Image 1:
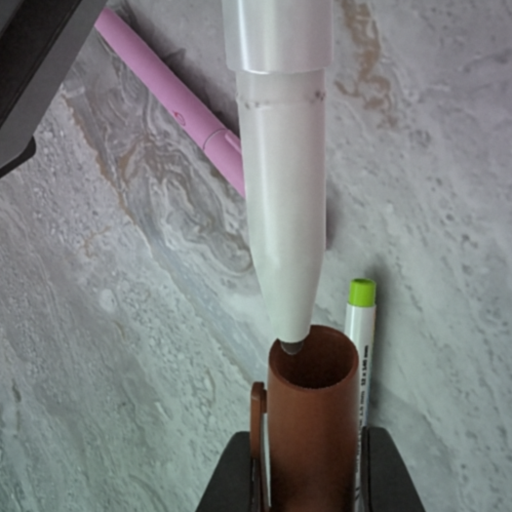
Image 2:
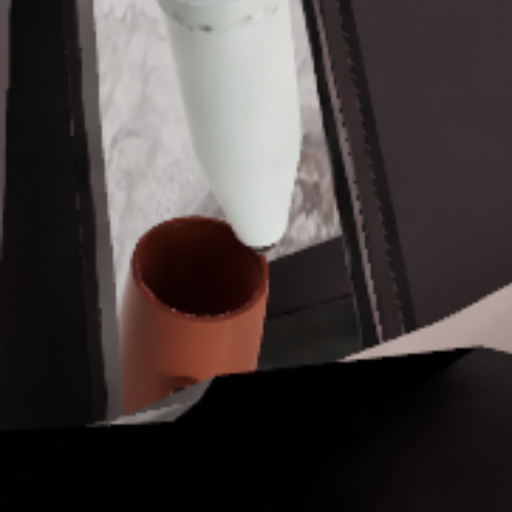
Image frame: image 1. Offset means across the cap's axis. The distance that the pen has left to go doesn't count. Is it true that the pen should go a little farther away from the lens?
Yes

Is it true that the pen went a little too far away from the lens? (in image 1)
No

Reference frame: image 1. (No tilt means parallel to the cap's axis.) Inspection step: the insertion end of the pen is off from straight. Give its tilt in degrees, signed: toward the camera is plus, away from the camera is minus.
14.0°

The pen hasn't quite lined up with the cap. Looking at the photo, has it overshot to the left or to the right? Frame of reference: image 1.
It has overshot to the left.

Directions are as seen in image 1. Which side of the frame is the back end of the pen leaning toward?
Left

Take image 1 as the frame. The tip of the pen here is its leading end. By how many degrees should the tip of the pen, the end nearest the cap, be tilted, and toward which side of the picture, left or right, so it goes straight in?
1.6° to the left

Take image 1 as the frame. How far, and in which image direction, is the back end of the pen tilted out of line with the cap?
1.6° to the left
